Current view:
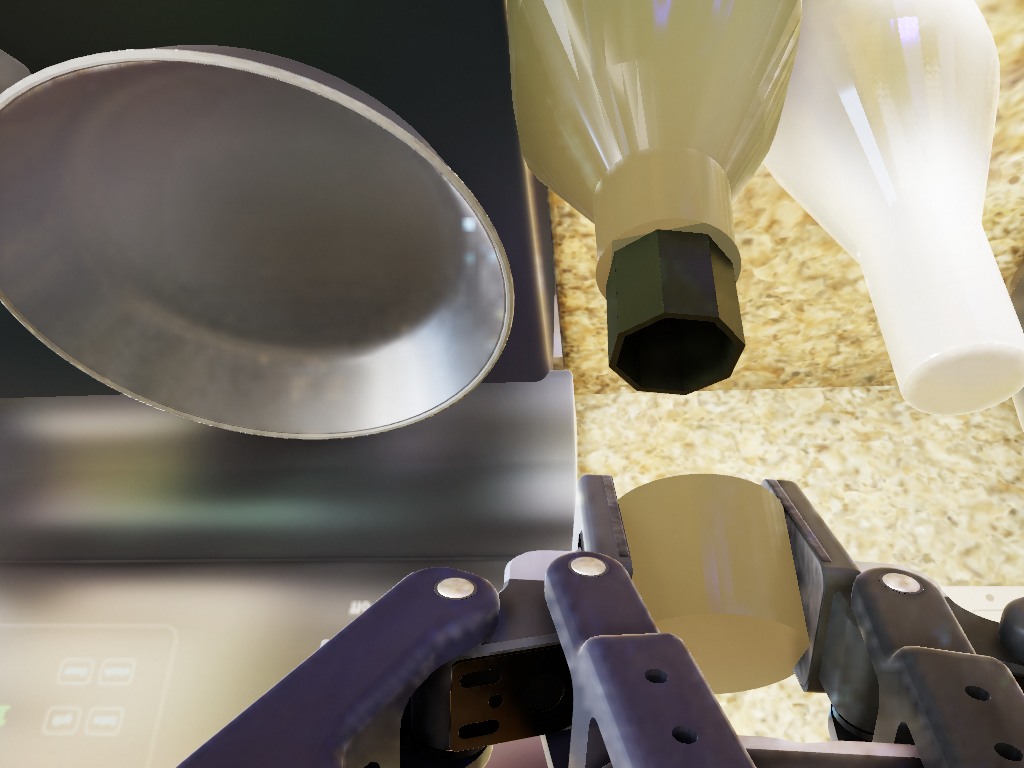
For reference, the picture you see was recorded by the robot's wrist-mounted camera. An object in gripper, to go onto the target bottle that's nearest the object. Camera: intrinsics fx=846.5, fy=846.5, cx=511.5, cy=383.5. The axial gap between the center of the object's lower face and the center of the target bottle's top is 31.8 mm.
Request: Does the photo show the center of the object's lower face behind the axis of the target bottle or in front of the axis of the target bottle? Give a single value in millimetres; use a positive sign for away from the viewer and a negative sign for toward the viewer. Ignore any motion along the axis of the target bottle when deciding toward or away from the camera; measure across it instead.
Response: 8.5
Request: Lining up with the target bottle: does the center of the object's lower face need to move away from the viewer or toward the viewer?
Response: toward
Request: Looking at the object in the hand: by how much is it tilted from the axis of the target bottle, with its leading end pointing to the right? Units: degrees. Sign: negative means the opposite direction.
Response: -1
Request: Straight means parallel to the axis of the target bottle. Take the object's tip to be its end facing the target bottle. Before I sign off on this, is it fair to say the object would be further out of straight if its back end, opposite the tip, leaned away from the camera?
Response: No
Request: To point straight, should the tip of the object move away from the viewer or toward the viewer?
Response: toward
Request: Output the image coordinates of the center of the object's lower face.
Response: (692, 521)
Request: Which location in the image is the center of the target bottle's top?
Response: (675, 356)
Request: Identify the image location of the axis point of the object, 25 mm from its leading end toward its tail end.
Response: (707, 654)
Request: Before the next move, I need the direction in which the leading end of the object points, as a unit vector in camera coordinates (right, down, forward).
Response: [0.04, -0.76, 0.65]
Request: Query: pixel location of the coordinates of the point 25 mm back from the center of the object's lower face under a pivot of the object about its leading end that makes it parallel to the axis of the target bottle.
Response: (705, 658)
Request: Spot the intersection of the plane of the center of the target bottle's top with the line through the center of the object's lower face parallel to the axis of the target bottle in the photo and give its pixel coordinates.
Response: (679, 381)
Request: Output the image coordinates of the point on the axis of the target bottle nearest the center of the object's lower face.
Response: (688, 498)
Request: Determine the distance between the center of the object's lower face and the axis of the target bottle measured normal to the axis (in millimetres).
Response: 8.5 mm
